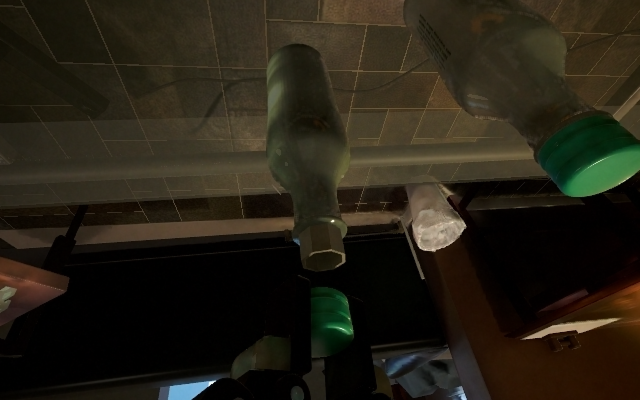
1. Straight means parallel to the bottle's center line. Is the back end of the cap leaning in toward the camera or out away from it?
toward
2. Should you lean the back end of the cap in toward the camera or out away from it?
away
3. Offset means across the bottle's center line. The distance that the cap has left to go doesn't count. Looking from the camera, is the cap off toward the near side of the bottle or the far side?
Far side
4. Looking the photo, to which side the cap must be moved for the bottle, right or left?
Right
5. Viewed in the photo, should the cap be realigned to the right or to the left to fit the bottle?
Right
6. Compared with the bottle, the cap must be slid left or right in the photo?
Right
